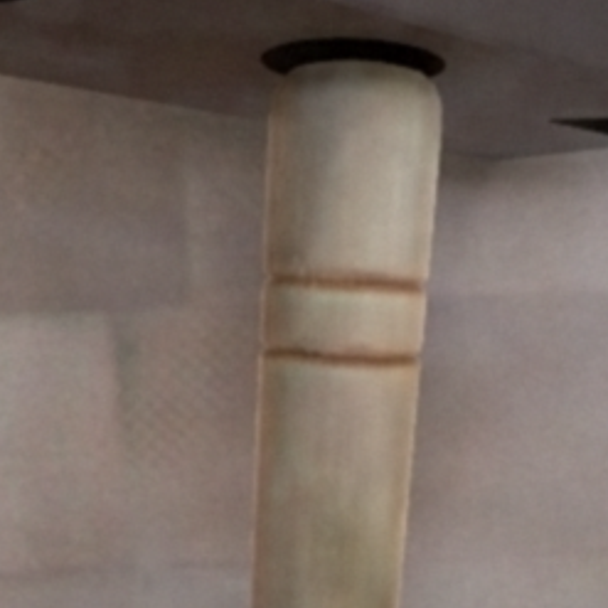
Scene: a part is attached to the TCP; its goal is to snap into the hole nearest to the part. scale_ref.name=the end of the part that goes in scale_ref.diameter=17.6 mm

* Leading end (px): (357, 69)
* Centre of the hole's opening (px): (352, 64)
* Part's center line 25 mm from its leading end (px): (342, 325)
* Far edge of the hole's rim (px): (351, 85)
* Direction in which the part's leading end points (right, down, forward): [0.04, -0.97, -0.25]
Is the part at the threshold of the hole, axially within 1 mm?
Yes
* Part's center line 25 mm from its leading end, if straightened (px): (340, 326)
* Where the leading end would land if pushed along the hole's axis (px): (357, 64)
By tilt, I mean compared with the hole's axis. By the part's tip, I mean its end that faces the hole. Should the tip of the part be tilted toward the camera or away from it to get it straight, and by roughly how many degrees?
Away from the camera, 2°
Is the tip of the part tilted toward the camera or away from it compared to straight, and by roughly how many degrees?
Toward the camera, 2°
